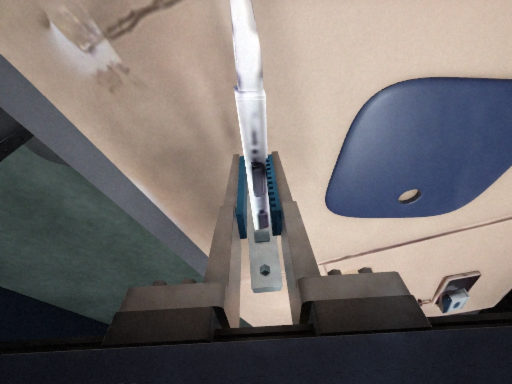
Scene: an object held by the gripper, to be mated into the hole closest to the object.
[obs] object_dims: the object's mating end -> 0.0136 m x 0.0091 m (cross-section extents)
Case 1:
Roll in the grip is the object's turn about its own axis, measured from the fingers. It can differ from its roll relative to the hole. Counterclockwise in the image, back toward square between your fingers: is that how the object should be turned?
No

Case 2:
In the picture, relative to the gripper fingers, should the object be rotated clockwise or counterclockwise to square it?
It should be rotated clockwise.

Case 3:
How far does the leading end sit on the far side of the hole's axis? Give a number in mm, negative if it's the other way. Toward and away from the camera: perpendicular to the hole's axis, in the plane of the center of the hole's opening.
+1

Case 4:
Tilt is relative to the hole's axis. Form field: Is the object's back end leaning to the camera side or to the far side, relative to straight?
The back end leans 7° to the far side.

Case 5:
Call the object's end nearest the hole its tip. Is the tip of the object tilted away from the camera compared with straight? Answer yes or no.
no

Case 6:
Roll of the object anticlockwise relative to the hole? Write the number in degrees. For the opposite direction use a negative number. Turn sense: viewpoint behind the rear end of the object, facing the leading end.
+6

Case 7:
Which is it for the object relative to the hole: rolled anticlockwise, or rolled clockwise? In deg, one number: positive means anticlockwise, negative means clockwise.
+6
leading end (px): (261, 225)
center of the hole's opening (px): (261, 236)
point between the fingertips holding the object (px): (256, 165)
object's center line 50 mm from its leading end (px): (259, 191)
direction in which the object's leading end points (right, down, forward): [0.06, 0.59, 0.80]
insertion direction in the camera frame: [0.05, 0.49, 0.87]

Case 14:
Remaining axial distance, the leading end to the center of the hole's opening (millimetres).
Hard to tell at this size: roughly 20 to 44 mm. A closer look would settle it.
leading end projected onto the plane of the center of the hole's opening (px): (262, 236)
